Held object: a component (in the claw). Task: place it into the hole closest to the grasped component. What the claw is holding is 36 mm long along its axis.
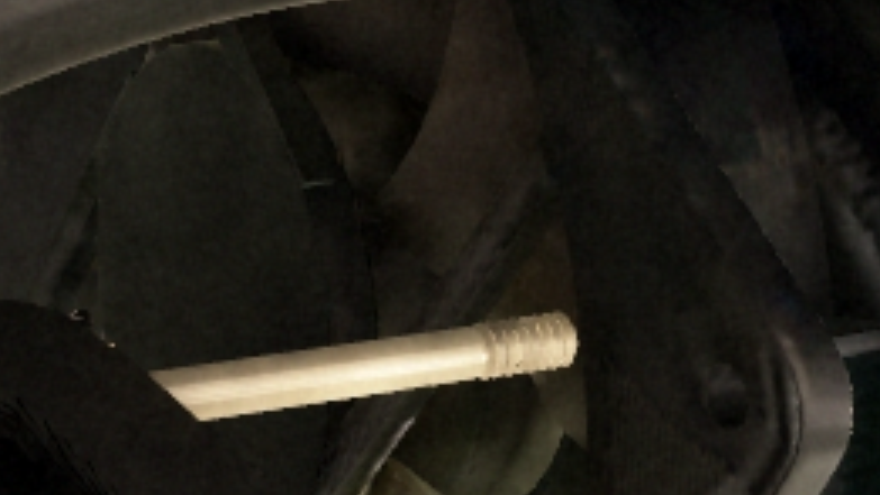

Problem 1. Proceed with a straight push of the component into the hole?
Not yet. Move the component 5.3 mm toward the bottom of the picture and 2.7 mm nearer to the camera. Then push it straight in.

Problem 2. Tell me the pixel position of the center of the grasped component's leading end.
[567, 338]

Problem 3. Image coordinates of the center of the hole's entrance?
[726, 396]

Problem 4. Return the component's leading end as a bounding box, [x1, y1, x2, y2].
[553, 310, 581, 366]

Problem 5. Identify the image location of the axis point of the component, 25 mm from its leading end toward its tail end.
[197, 393]

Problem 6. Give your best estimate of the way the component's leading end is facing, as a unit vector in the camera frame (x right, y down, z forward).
[0.86, -0.04, 0.51]

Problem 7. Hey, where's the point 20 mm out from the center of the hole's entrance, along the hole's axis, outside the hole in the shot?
[452, 449]

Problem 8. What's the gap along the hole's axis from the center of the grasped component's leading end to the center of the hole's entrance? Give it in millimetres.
9.2 mm

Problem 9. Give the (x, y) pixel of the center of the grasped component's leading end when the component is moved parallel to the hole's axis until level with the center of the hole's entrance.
[687, 317]

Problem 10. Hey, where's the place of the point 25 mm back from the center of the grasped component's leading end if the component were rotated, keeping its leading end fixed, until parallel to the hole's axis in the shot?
[202, 401]
